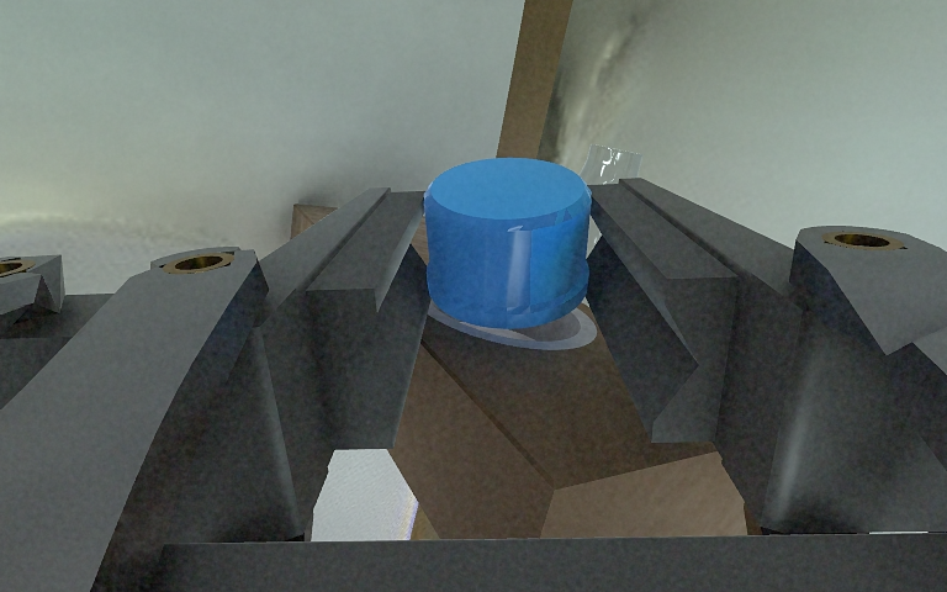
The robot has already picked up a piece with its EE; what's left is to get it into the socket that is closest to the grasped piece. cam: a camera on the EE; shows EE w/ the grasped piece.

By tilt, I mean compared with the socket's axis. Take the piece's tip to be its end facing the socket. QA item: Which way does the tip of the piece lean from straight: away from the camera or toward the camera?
The tip leans 18° away from the camera.
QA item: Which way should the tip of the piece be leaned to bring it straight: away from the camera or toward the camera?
The tip should be leaned 18° toward the camera.
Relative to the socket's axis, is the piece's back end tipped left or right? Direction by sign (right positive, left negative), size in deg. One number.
-11
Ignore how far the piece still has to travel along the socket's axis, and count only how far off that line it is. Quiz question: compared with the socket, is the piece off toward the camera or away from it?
Toward it
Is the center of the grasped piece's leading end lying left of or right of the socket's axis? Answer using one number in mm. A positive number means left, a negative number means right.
0.7
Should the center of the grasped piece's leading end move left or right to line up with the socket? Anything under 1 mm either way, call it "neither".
neither
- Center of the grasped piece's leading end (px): [507, 279]
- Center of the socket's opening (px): [503, 306]
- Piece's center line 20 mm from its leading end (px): [506, 188]
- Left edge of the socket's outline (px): [428, 288]
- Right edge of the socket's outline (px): [580, 325]
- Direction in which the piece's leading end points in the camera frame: [0.04, 0.82, 0.57]
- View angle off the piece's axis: 57°
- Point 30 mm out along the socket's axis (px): [533, 181]
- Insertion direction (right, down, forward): [-0.20, 0.93, 0.32]
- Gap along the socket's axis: 11.0 mm
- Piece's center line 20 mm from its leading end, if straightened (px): [530, 183]
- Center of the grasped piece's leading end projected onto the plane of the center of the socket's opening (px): [495, 328]
